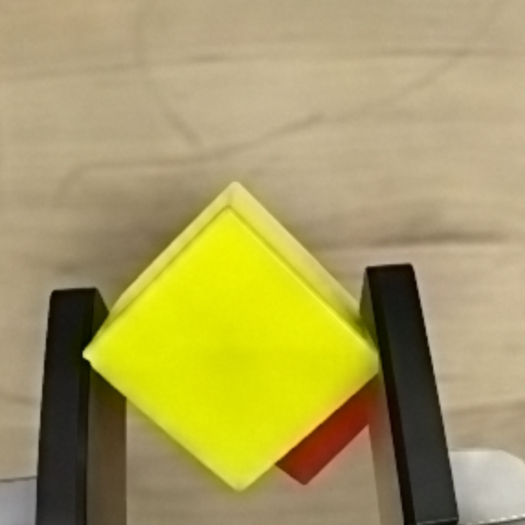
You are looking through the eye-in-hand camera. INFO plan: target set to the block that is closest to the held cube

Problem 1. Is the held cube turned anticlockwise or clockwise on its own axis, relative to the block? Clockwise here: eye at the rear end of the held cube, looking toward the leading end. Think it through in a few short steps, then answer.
Across its leading end, its midline runs from (175, 238) to (299, 357)
Matched to the block, that would run from (171, 243) to (303, 352)
So it's rolled about 4° clockwise
Answer: clockwise

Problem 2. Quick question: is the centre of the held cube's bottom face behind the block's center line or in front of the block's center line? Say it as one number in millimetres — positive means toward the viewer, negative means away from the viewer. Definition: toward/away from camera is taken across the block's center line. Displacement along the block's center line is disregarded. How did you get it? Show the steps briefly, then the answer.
Leading end at (238, 299), block at (298, 395)
Gap along the axis ≈ 5.2 mm
Pushed straight on, it lands at (239, 291)
Its miss has a component of 109.2 px toward the viewer
Scale that way ≈ 5.11 px/mm
Offset = 109.2 / 5.11 = 21.4 mm
Answer: 21.4

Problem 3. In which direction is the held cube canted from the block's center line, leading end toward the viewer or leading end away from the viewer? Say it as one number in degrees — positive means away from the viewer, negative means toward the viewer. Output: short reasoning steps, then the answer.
If it were straight, the held cube would be seen about 16° from end-on
It's seen about 16° from end-on
Its rear end leans 16 - 16 = 0°
Answer: 0

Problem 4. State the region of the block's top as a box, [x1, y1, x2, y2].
[187, 288, 407, 489]

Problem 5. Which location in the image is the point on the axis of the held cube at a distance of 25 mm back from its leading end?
(234, 350)

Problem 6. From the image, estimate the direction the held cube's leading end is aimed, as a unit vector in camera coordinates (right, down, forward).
[-0.05, -0.26, 0.96]

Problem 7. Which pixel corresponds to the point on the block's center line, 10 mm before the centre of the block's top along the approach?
(302, 418)

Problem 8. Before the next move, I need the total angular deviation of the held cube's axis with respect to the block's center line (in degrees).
1°
